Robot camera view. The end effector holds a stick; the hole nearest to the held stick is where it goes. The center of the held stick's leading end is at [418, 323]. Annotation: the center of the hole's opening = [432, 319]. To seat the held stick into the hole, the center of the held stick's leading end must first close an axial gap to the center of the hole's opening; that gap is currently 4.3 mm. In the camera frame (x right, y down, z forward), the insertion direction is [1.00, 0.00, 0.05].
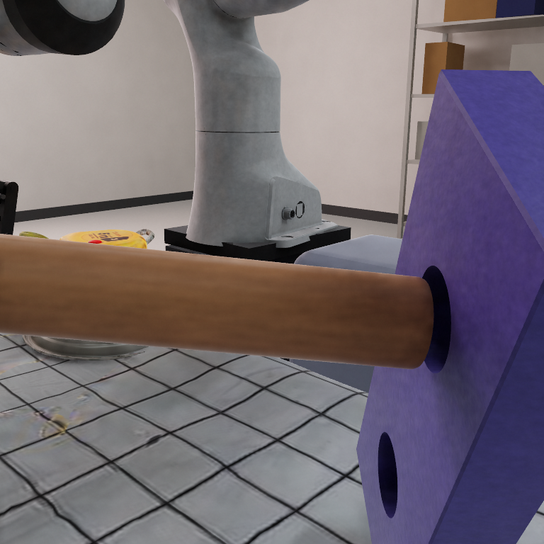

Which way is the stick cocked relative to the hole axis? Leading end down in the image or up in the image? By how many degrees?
5.6° down

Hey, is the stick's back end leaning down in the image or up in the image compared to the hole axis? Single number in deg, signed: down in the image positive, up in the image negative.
-5.6

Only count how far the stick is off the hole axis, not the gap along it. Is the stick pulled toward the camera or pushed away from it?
pulled

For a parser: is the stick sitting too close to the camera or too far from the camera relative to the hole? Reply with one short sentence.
It is too close to the camera.

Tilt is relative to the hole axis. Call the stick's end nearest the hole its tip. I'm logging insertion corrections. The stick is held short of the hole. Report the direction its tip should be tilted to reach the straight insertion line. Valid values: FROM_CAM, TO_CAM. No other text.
TO_CAM

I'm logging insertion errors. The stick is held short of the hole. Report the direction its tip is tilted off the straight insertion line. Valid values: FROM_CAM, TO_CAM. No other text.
FROM_CAM
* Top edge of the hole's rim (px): [431, 265]
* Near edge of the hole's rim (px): [451, 318]
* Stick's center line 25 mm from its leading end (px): [325, 314]
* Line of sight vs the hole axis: 72.3°
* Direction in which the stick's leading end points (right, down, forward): [0.99, 0.10, 0.09]
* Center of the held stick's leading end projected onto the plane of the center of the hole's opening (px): [434, 323]
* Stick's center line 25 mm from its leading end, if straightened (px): [324, 323]
